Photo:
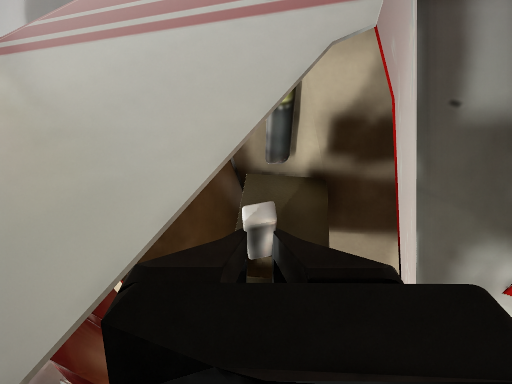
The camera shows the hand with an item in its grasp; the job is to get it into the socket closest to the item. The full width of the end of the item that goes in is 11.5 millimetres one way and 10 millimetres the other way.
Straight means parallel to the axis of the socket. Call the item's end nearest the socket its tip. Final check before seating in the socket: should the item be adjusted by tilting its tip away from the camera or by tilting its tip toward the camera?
It should be adjusted by tilting its tip 7° toward the camera.

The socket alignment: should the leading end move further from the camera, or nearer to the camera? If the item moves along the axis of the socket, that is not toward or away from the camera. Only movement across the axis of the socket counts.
nearer

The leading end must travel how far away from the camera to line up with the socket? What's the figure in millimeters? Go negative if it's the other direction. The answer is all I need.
-3

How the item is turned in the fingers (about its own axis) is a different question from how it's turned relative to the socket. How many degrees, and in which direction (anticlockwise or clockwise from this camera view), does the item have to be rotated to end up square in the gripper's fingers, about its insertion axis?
6°, clockwise

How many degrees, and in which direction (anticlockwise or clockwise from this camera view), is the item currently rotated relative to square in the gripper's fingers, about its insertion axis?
6°, anticlockwise

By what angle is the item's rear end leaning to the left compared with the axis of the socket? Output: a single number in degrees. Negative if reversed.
0

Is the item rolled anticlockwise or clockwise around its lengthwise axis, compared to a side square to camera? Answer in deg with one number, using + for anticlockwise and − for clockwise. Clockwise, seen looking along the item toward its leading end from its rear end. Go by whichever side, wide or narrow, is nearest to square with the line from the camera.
6

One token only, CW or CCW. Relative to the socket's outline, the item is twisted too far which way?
CCW

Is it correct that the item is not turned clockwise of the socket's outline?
Yes
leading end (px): (258, 249)
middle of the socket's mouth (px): (258, 266)
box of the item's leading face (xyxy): [247, 239, 269, 260]
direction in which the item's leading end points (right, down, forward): [0.01, 0.62, 0.78]
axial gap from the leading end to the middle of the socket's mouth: 7 mm
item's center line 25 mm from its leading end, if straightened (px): (257, 209)
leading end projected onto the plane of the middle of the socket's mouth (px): (258, 259)
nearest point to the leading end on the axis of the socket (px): (258, 256)
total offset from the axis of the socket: 3 mm
